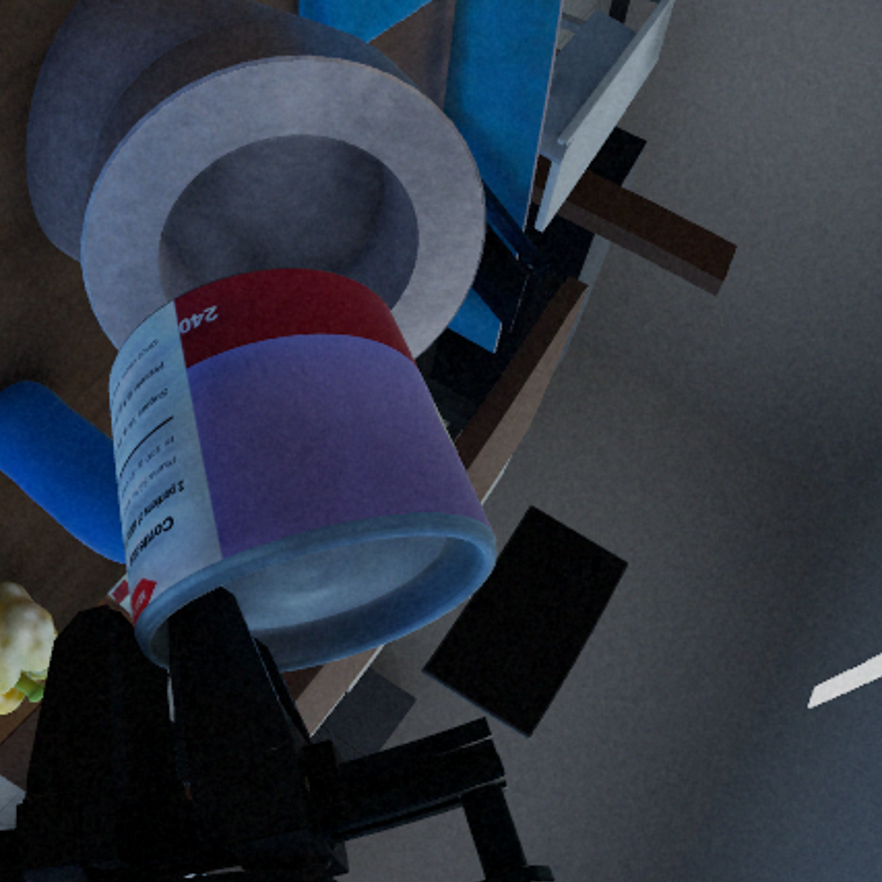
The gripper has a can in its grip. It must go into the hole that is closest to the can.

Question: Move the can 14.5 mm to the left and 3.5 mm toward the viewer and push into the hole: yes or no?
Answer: No. That move goes the wrong way. Swing the can's rear end 14 degrees toward the viewer, pivoting on its leading end. Move the can 14.5 mm to the right and 3.5 mm toward the viewer. Then push it straight in.
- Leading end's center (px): [256, 373]
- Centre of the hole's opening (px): [291, 258]
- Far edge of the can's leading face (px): [278, 445]
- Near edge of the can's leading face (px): [225, 274]
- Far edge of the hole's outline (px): [314, 358]
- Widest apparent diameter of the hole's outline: 264 px
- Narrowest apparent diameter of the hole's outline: 223 px
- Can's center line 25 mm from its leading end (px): [283, 471]
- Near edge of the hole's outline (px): [262, 139]
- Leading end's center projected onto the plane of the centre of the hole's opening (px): [238, 284]
